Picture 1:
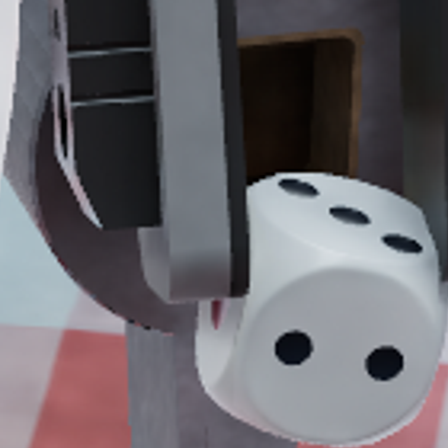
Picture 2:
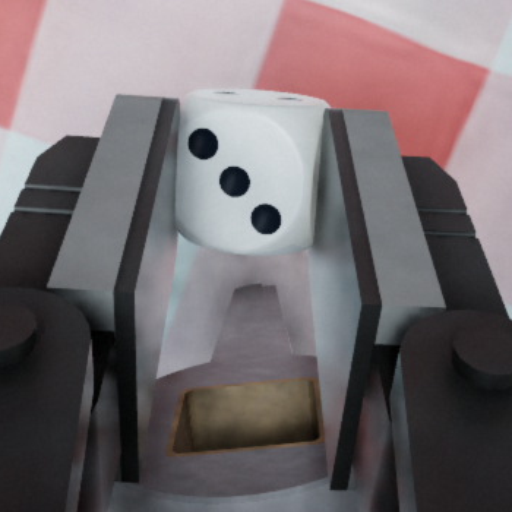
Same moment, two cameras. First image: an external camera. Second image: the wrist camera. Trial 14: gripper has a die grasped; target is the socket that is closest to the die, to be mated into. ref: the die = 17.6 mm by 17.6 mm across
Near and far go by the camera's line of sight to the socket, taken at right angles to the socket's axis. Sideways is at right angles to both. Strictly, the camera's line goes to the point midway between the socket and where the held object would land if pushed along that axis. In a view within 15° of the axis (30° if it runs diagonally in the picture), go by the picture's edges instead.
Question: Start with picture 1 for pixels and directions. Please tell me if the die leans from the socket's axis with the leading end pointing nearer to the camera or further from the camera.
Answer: Further
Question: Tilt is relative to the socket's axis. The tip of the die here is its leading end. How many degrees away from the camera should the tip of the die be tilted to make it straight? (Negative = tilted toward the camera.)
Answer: -6°
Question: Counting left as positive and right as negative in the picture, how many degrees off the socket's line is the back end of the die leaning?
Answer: 7°
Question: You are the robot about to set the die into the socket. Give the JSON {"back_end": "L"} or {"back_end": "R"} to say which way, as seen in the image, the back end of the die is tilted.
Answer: {"back_end": "L"}
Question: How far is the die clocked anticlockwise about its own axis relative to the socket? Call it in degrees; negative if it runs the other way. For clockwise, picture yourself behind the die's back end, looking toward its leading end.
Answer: -13
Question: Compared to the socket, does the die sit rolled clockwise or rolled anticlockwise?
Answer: Clockwise
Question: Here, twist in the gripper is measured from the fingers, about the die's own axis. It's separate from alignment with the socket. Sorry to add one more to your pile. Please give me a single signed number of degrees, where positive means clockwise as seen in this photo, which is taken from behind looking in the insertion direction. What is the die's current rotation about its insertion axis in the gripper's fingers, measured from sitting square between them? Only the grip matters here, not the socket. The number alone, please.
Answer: 15
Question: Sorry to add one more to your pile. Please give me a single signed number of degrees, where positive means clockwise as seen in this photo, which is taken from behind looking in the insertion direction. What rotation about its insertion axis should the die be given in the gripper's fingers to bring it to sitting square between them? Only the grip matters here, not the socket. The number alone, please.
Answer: -15
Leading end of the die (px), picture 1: (307, 263)
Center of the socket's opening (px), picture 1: (252, 138)
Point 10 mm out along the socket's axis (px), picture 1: (287, 187)
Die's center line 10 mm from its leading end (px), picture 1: (325, 315)
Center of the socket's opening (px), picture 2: (247, 413)
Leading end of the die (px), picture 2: (248, 237)
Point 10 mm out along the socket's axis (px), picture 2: (239, 342)
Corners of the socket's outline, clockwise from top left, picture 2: (185, 390), (313, 378), (320, 440), (171, 454)
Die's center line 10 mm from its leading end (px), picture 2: (253, 158)
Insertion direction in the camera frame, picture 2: [0.10, 0.96, 0.24]
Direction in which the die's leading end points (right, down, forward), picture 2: [-0.07, 0.96, 0.26]
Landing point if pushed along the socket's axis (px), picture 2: (267, 411)
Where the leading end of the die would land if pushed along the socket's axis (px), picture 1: (224, 143)
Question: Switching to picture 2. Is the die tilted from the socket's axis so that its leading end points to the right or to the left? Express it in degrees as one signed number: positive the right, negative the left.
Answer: -9
